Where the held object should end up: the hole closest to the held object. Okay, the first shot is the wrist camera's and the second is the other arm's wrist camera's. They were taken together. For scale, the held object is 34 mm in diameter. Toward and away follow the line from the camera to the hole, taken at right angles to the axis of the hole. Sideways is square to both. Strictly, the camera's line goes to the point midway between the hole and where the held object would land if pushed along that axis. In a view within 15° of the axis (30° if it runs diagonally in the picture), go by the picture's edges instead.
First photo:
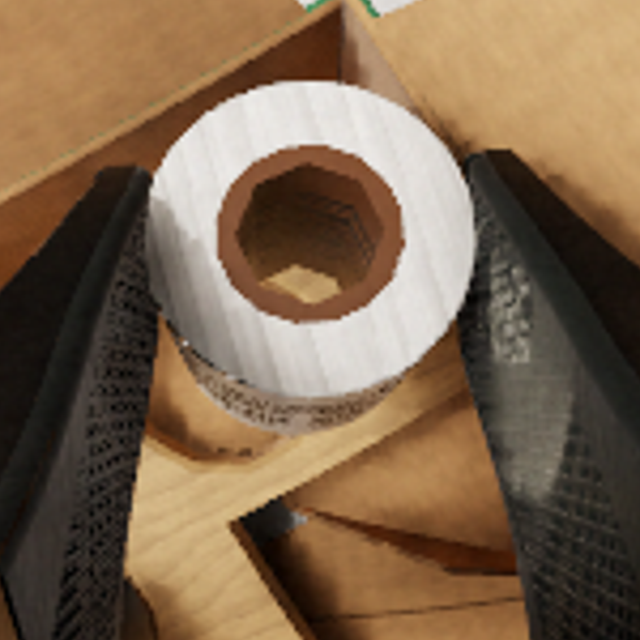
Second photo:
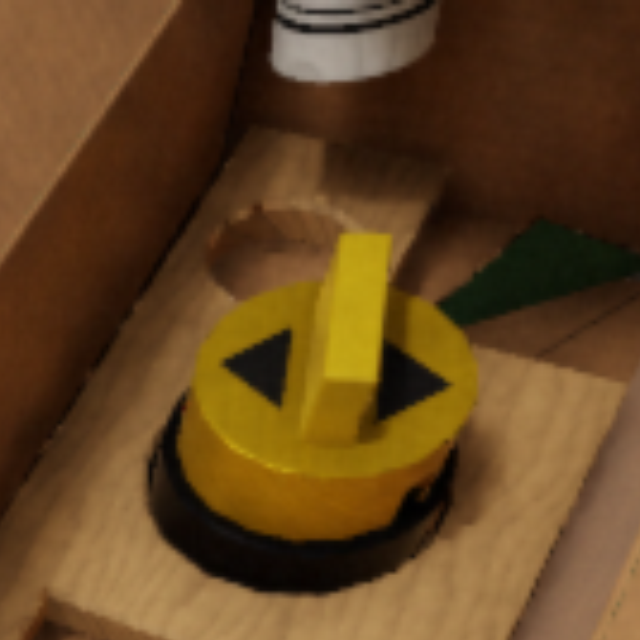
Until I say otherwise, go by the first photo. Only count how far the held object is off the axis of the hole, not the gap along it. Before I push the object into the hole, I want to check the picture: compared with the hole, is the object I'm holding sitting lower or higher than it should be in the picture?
higher

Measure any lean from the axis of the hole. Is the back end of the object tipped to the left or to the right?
right

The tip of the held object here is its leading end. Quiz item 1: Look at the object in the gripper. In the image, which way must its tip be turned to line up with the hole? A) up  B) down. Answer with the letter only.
A

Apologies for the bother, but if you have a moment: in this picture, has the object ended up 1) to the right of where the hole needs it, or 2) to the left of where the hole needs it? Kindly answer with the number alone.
1
